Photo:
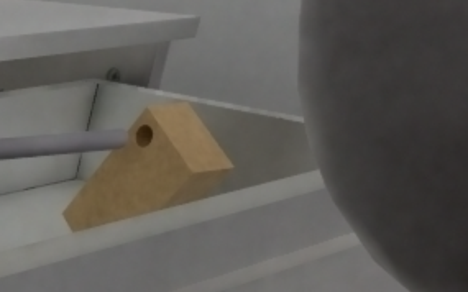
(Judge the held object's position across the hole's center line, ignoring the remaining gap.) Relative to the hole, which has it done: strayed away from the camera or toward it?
toward

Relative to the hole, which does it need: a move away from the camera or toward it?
away

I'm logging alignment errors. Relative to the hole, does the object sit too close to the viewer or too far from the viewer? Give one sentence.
It sits too close to the viewer.
